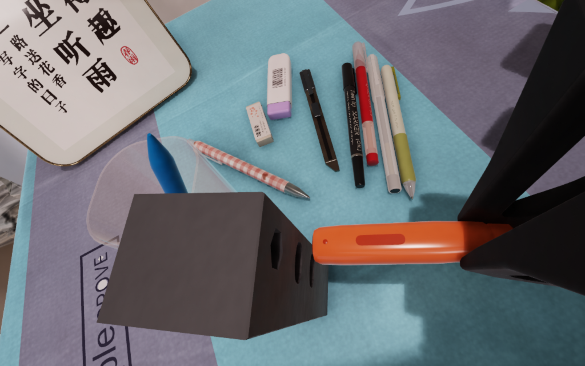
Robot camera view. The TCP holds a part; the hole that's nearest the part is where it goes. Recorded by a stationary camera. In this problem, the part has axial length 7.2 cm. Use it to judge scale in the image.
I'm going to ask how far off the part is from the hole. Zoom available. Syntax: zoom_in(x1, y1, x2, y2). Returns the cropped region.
zoom_in(230, 156, 440, 366)
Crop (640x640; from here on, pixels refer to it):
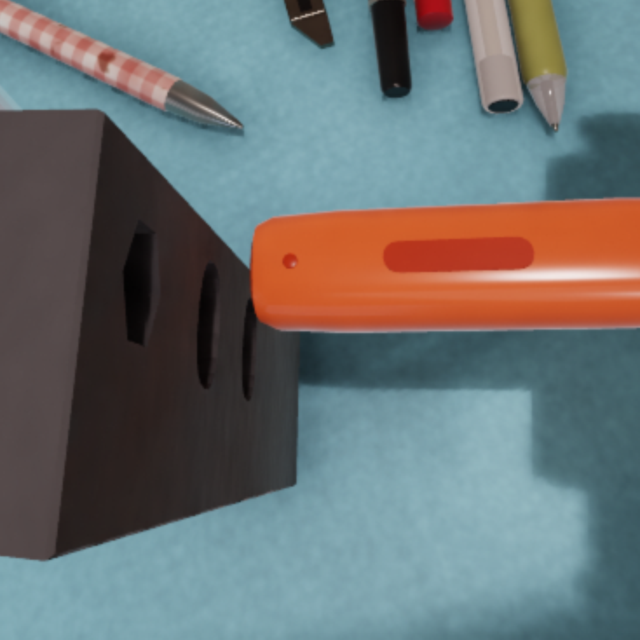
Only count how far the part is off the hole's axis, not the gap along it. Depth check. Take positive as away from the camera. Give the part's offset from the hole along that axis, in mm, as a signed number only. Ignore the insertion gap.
+2
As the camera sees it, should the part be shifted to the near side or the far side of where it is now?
the near side
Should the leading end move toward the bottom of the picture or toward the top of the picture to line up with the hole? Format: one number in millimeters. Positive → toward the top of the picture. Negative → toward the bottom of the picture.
-7
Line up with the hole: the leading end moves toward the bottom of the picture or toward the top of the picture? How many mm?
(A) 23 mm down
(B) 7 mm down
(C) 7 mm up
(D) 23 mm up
B
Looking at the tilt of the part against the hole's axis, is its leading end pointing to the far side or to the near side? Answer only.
far side
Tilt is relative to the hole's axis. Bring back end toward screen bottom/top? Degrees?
Toward screen bottom, 3.2°
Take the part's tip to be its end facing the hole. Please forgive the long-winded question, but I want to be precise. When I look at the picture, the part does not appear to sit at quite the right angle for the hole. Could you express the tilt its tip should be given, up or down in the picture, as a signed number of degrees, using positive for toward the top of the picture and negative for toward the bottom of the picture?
+3.2°
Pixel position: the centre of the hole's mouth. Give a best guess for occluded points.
[209, 324]
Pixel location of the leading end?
[255, 273]
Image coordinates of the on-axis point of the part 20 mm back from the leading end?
[403, 269]
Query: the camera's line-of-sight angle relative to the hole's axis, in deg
77.4 degrees
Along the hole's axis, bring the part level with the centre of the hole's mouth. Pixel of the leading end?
[213, 272]
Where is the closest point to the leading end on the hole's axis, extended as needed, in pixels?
[252, 326]
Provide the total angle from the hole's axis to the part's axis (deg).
4.6 degrees
